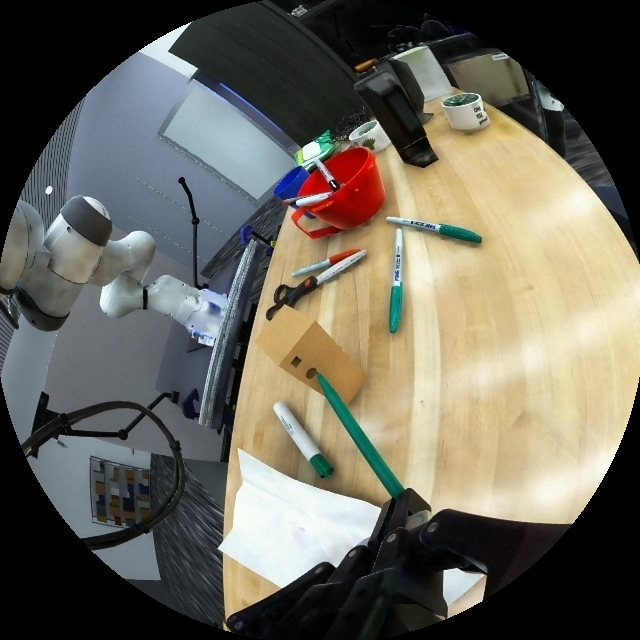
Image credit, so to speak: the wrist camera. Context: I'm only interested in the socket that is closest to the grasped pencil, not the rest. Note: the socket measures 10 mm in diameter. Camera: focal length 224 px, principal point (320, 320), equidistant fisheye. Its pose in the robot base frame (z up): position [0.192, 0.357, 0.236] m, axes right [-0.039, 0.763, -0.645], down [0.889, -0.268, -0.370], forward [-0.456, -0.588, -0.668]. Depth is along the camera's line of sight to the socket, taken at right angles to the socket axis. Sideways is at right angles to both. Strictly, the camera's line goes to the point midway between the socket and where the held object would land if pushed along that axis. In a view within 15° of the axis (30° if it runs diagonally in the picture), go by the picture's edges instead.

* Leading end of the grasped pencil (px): (316, 371)
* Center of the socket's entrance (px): (311, 373)
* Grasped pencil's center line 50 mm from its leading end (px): (349, 422)
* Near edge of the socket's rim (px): (307, 370)
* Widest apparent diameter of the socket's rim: 13 px
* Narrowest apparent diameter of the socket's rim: 9 px
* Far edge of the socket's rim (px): (314, 376)
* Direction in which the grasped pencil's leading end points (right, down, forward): [-0.43, -0.51, 0.74]
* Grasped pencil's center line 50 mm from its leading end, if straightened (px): (363, 407)
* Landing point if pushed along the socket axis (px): (314, 370)
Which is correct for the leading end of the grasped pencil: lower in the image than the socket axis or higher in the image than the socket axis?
Higher
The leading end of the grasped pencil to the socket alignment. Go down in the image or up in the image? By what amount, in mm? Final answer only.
Down, 3.5 mm
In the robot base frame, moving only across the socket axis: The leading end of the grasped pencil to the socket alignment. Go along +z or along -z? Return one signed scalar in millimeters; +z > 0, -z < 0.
1.6
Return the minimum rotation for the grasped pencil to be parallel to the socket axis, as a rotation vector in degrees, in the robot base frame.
[-1, 1, 16]
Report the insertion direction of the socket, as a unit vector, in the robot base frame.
[-0.58, -0.81, 0.00]
